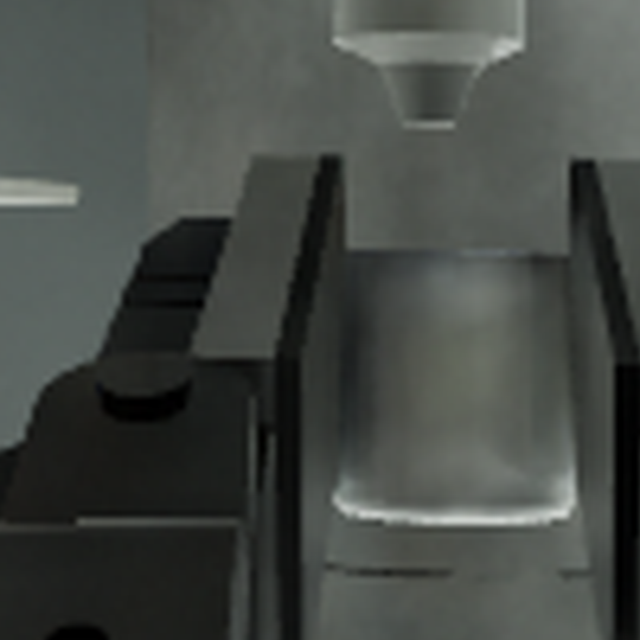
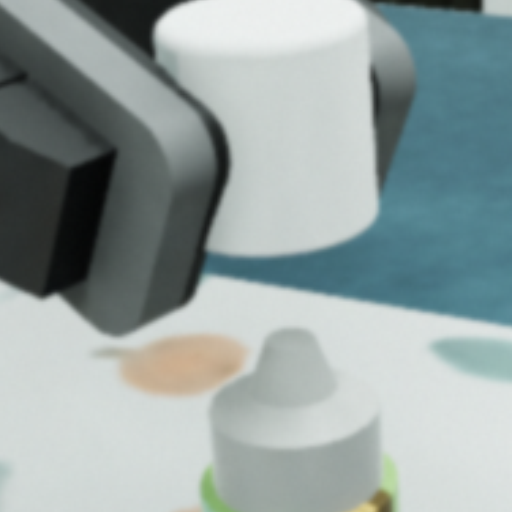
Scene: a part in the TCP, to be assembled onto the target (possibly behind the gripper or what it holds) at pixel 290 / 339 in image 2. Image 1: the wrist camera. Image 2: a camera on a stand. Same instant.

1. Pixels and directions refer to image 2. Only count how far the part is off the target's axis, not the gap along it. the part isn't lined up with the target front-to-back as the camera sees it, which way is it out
back, away from the camera
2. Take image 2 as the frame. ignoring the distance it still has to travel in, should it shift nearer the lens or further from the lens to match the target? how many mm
nearer the lens, 3.6 mm
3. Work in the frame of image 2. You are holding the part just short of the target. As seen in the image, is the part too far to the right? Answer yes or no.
No
